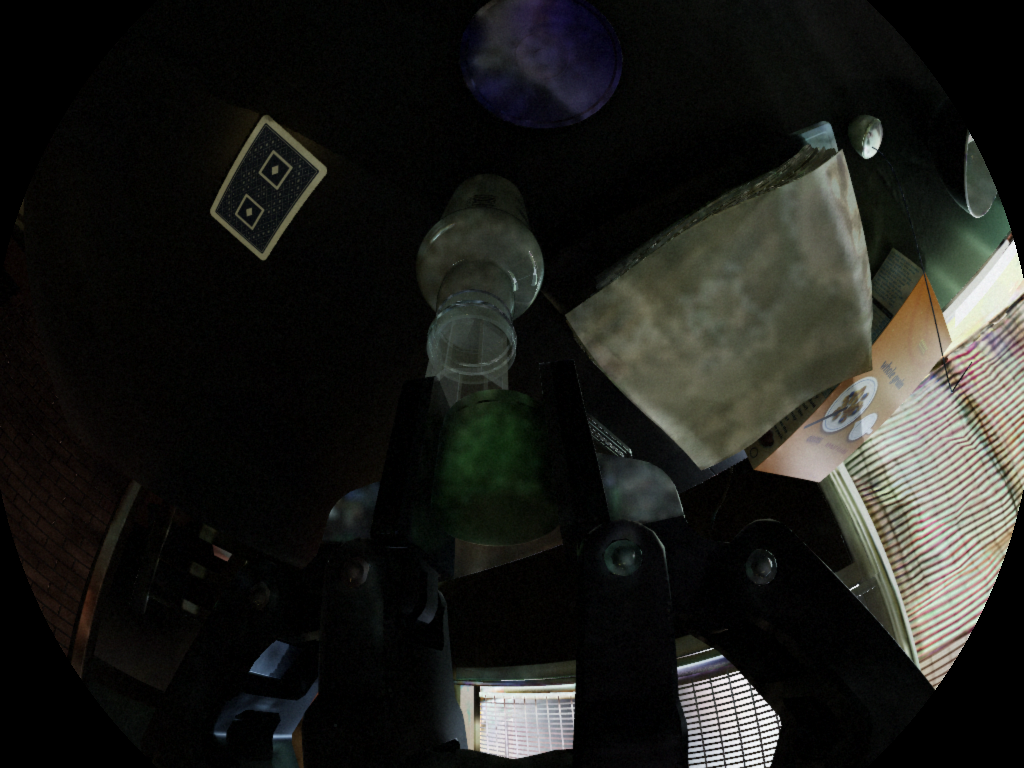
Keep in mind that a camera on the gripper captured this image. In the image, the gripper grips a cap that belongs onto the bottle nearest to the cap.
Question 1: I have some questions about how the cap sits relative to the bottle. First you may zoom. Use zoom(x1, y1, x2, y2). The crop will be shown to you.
zoom(330, 340, 580, 590)
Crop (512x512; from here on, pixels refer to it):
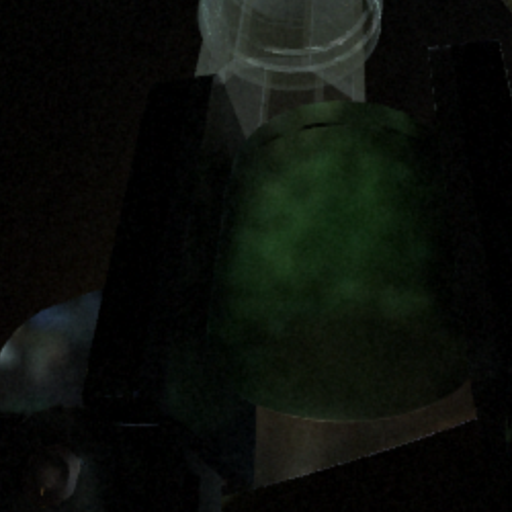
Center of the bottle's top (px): [279, 122]
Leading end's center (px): [344, 186]
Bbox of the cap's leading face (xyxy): [230, 99, 457, 255]
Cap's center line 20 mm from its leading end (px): [343, 343]
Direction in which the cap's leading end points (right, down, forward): [-0.02, -0.63, 0.77]
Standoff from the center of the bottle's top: 6.2 mm
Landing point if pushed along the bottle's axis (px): [344, 144]
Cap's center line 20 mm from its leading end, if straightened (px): [345, 350]
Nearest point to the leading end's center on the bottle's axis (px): [276, 164]
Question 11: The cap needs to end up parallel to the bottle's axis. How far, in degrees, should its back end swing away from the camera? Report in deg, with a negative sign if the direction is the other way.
4
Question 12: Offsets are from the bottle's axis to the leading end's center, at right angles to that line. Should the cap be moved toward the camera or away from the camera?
toward the camera
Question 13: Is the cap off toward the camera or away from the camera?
away from the camera
